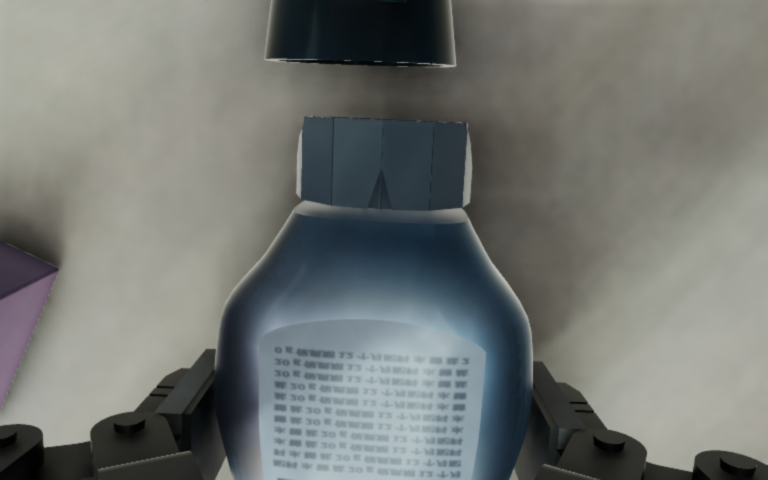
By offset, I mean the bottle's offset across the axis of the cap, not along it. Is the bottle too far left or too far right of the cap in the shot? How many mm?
Right, 5.4 mm
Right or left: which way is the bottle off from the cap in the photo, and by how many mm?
Right, 5.4 mm
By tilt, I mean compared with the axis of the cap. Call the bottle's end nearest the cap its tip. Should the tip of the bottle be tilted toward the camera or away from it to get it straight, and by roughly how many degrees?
Toward the camera, 3°
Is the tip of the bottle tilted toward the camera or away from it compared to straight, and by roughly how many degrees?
Away from the camera, 3°
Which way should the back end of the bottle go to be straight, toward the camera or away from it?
Away from the camera, by 3°.
